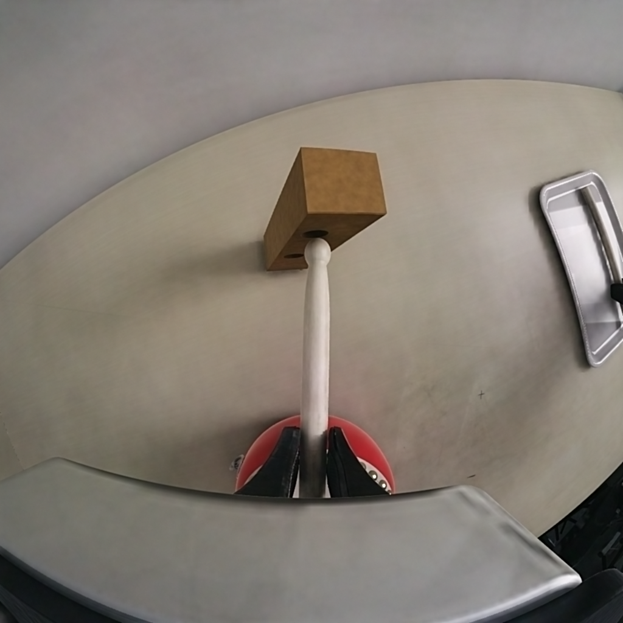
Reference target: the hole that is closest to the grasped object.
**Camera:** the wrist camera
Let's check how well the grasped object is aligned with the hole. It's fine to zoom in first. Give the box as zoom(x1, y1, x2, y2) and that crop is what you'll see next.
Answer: zoom(260, 220, 380, 340)
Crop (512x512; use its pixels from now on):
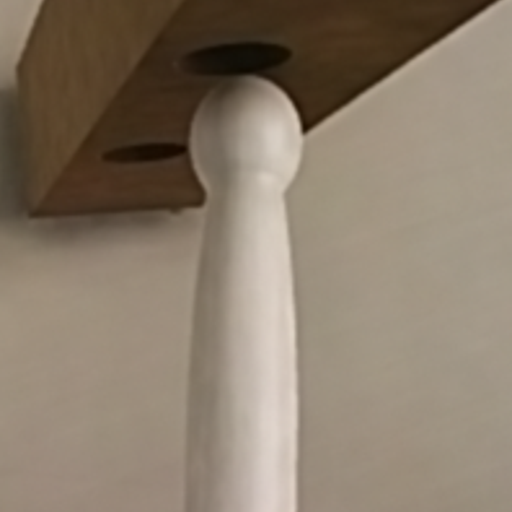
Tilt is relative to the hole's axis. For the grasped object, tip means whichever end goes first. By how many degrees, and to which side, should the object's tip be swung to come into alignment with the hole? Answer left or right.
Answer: 6 degrees, left
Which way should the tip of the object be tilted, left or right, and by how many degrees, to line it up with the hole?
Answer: Left, 6 degrees
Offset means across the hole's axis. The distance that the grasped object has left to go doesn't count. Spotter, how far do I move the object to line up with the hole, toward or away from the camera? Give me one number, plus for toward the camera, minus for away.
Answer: +5 mm
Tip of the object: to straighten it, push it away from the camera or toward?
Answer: Toward
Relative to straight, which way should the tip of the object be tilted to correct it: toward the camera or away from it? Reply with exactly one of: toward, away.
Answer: toward
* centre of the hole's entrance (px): (233, 59)
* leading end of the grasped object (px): (246, 80)
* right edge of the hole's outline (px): (292, 53)
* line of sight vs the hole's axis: 75°
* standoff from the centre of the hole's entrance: 2 mm
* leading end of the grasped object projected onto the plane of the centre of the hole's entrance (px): (245, 68)
